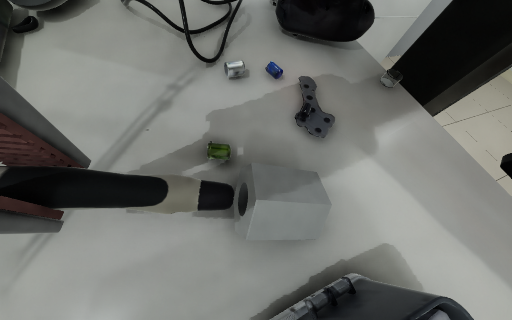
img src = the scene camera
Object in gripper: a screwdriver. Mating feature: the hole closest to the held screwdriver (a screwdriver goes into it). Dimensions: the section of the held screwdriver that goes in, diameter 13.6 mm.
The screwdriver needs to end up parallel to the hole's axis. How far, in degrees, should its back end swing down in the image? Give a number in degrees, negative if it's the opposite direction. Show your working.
Leading end at (233, 196)
50 mm back along its center line: (103, 189)
If it were straight, that would be at (99, 187)
The difference has a component of 2.3 px down in the image
At about 2.81 px/mm, that's 2.3 / 2.81 = 0.8 mm
Its back end leans asin(0.8 / 50) = 1° that way, so its leading end points up in the image
Answer: -1
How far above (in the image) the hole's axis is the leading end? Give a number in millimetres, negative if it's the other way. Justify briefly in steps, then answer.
Leading end at (233, 196), hole at (242, 199)
Gap along the axis ≈ 4.8 mm
Pushed straight in, it lands at (242, 197)
Its miss has a component of 1.4 px up in the image
Scale that way ≈ 2.16 px/mm
Offset = 1.4 / 2.16 = 0.6 mm
Answer: 0.6
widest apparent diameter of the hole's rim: 34 px
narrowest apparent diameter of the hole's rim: 10 px
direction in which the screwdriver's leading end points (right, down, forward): [0.95, 0.12, 0.27]
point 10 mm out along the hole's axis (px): (221, 197)
